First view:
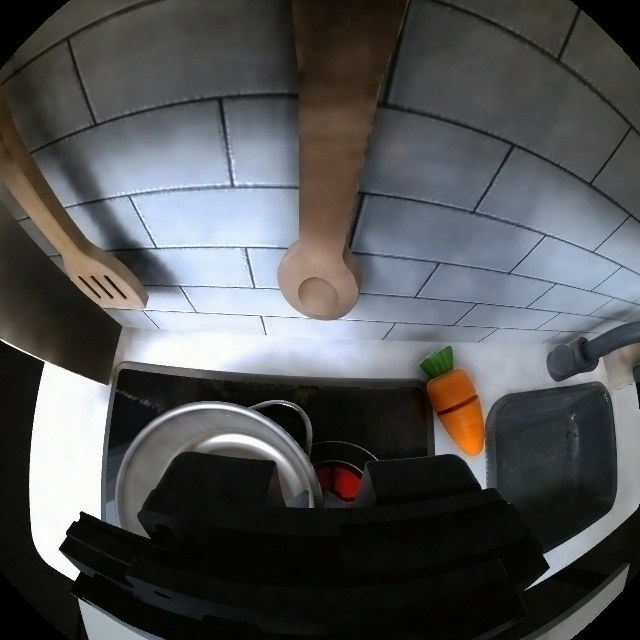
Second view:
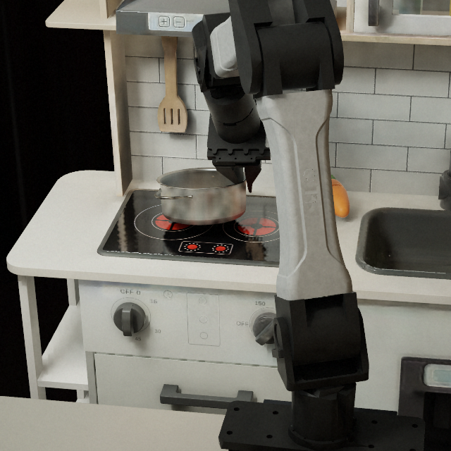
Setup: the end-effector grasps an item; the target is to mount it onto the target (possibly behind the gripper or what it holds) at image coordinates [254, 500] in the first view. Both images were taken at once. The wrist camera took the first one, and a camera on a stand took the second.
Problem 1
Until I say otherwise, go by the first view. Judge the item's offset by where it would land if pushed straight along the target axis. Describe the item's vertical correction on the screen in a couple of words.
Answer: Move it up
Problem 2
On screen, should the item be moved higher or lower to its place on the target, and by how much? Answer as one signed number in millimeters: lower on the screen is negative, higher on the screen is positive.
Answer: +2.9 mm
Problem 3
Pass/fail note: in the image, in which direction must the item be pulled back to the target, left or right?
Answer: Right
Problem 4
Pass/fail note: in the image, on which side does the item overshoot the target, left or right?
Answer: Left
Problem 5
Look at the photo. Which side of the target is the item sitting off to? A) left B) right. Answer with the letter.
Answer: A
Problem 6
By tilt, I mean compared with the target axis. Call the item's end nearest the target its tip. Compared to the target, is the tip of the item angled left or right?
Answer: Right.
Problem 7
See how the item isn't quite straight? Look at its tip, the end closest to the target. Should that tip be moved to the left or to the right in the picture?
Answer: Left
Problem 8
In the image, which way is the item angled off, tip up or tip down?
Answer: Tip down
